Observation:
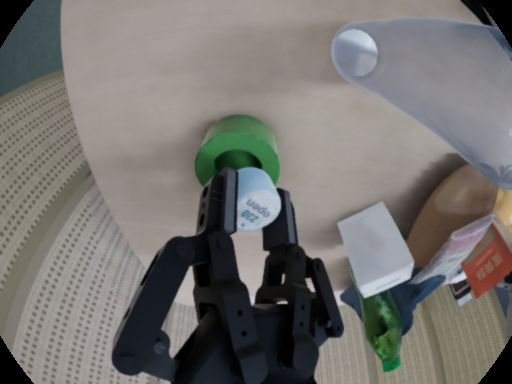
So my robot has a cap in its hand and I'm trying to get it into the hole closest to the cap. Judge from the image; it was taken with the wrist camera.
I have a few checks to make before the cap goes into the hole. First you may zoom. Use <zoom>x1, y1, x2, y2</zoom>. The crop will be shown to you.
<zoom>180, 120, 310, 250</zoom>
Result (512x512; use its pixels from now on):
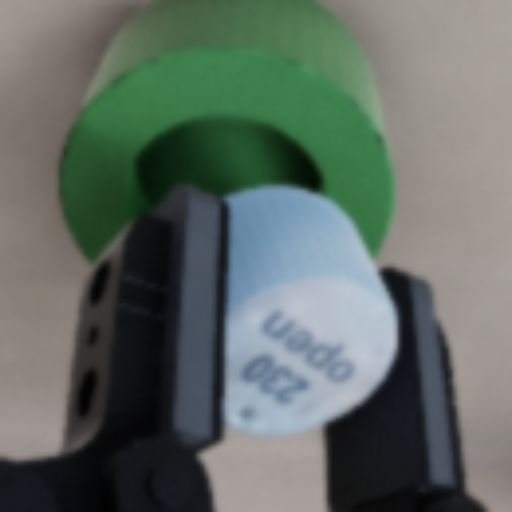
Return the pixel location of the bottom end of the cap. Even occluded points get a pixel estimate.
(261, 271)
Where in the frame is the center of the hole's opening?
(224, 205)
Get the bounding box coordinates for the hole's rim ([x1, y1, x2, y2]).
[124, 115, 327, 282]
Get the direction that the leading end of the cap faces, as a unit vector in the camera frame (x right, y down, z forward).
[-0.27, -0.61, 0.74]
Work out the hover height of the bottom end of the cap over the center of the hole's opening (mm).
21.5
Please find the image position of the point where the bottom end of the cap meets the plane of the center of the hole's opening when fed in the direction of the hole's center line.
(264, 197)
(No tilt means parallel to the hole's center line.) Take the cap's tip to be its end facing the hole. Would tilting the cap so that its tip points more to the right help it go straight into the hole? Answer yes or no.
yes
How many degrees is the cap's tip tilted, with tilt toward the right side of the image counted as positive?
-15°
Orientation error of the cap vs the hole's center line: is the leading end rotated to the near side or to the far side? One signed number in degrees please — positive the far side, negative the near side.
3
